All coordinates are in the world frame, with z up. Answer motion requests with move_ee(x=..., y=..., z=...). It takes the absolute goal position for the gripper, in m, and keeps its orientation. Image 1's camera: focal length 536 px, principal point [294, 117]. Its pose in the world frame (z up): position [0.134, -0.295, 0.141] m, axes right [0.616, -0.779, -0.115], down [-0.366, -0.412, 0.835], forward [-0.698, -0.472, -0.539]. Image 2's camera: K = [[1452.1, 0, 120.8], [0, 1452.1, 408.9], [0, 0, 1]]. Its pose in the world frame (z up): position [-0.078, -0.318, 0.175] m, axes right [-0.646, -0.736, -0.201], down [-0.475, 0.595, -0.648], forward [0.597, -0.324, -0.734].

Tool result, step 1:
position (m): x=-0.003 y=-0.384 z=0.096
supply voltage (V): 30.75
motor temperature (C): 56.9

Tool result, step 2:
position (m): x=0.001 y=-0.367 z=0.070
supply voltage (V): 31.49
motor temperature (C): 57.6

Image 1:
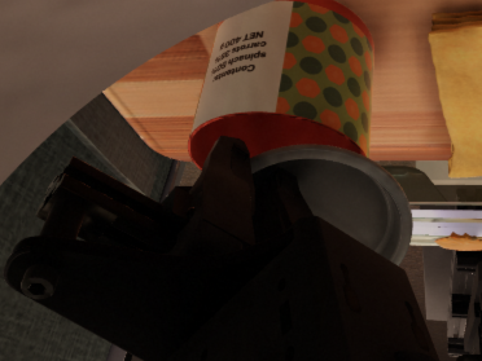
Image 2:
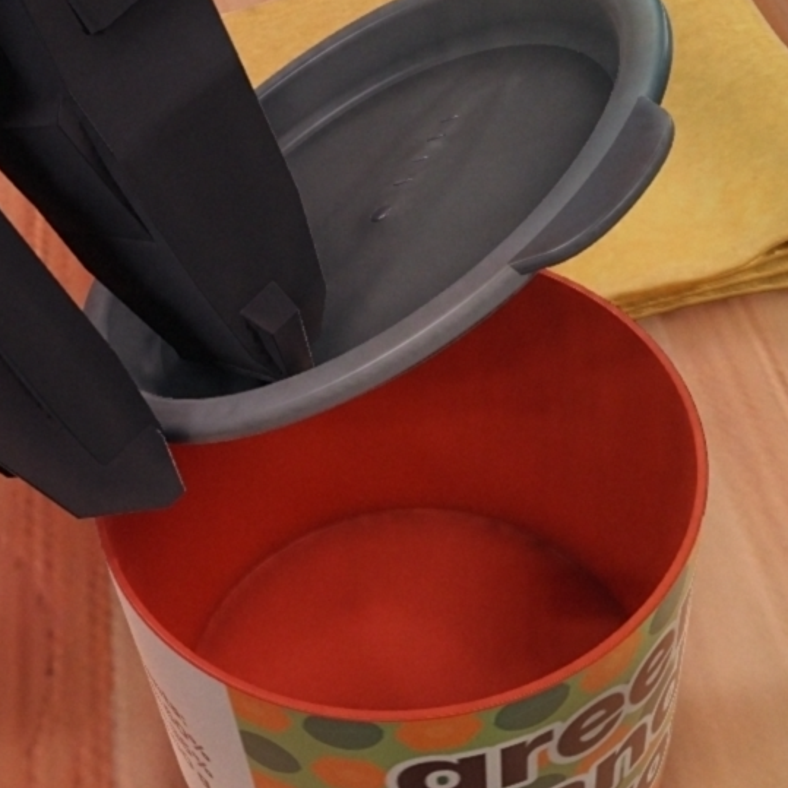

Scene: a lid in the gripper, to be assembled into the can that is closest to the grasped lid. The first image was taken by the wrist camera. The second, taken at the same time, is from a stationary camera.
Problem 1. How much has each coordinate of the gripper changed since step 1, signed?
x=0.004 y=0.017 z=-0.026
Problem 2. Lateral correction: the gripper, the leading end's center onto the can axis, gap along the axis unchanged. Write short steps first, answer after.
Now at x=0.001 y=-0.367 z=0.070
Move by x=-0.009 y=0.009 z=0.000
x: 0.001 - 0.009 = -0.008
y: -0.367 + 0.009 = -0.358
z: 0.070 + 0.000 = 0.070
Answer: move_ee(x=-0.008, y=-0.358, z=0.070)
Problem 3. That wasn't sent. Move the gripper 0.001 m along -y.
move_ee(x=0.001, y=-0.368, z=0.070)
